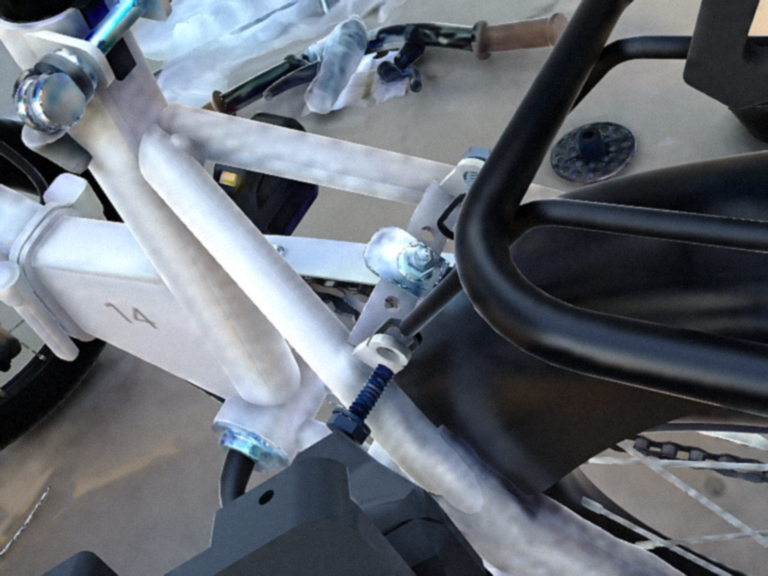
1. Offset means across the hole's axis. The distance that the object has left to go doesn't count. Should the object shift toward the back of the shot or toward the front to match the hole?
Toward the front
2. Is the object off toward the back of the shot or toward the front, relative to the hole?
Toward the back
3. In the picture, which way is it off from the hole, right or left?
right
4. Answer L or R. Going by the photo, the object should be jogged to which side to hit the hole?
L
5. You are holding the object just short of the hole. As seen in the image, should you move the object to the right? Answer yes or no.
No
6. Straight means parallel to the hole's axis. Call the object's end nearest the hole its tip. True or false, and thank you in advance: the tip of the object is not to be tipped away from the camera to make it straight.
False
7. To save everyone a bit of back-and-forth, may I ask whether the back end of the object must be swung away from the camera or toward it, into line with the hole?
Toward
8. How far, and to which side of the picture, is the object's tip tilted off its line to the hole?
7° to the right
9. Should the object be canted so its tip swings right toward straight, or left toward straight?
Left
